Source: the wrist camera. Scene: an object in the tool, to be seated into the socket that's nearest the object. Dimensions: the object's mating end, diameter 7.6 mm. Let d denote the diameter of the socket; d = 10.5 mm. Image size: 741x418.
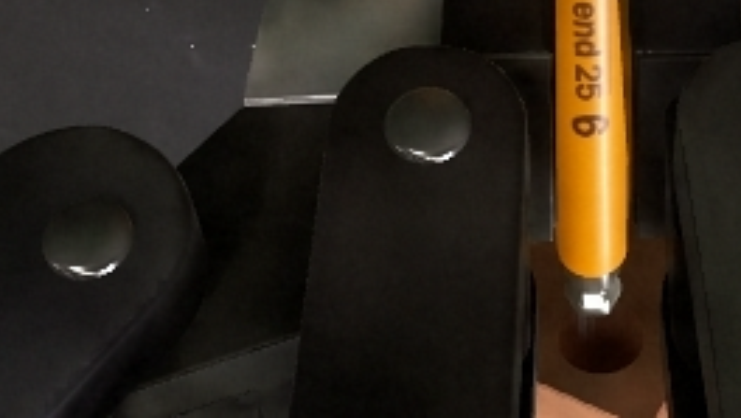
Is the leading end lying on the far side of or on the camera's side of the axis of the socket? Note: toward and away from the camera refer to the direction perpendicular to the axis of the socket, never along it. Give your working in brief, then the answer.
Leading end at [593, 297], socket at [600, 336]
Gap along the axis ≈ 10.4 mm
Pushed straight in, it lands at [595, 349]
Its miss has a component of 12.9 px towards the camera
Scale that way ≈ 7.16 px/mm
Offset = 12.9 / 7.16 = 1.8 mm
So: camera's side
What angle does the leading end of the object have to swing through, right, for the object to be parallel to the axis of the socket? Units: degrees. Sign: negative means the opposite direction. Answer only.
1
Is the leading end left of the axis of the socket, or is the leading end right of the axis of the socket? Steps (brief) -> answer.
Leading end at [593, 297], socket at [600, 336]
Gap along the axis ≈ 10.4 mm
Pushed straight in, it lands at [595, 349]
Its miss has a component of 6.0 px left
Scale that way ≈ 8.45 px/mm
Offset = 6.0 / 8.45 = 0.7 mm
So: left
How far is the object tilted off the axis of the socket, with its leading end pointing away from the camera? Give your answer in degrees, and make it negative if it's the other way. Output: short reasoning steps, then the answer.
If it were straight, the object would be seen about 36° from end-on
It's seen about 27° from end-on
Its rear end leans 36 - 27 = 9° towards the camera, so its leading end points away from the camera
So: 9
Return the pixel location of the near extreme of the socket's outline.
[602, 374]
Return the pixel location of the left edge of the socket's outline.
[556, 337]
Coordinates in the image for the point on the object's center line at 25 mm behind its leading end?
[591, 184]
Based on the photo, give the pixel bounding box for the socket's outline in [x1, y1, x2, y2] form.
[556, 299, 644, 373]
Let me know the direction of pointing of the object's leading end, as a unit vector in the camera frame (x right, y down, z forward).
[0.03, 0.63, 0.78]
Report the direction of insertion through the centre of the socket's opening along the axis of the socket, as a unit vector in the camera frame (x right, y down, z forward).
[0.04, 0.74, 0.68]
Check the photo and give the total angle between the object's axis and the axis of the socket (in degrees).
8
